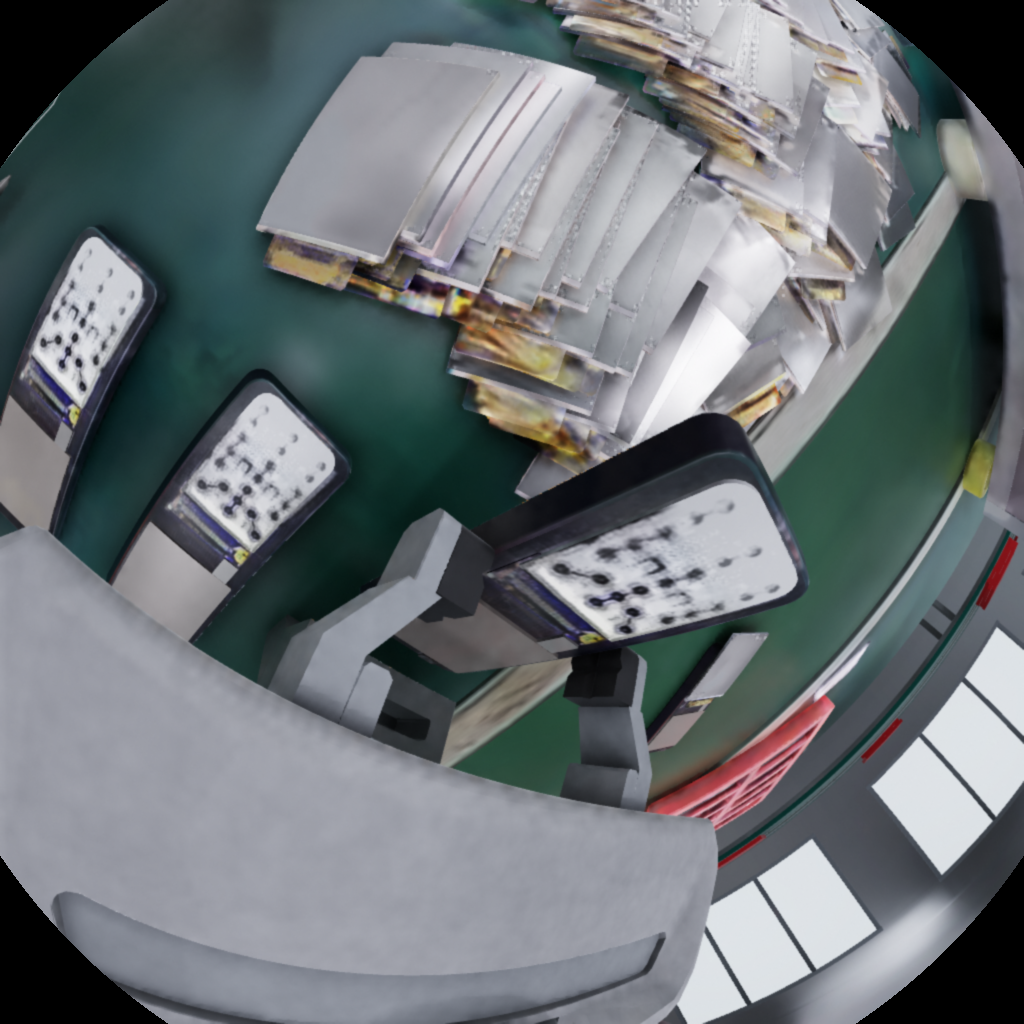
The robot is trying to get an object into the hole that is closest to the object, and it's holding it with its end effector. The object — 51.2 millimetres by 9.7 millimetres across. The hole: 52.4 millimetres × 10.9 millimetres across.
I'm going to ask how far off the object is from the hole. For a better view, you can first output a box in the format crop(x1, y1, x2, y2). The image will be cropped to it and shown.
crop(320, 280, 950, 910)
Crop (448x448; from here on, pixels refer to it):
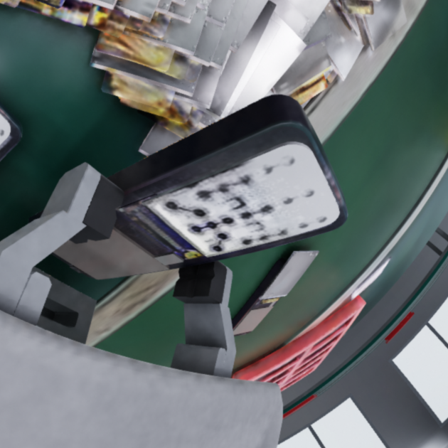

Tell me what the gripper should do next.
Tilt the object's back end 5 deg away from the camera, pivoting on its leading end. Roll it 2 deg counterclockwise, as seen from its back end. Move the object 26.7 mm down in the image and 7.2 mm toward the camera. Then push it straight in.
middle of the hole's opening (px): [40, 304]
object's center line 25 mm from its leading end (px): [87, 245]
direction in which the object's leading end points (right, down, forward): [-0.69, 0.35, 0.63]
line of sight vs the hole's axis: 31 deg
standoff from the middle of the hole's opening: 15.3 mm
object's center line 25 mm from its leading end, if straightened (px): [91, 245]
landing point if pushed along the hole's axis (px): [44, 256]
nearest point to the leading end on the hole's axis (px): [56, 304]
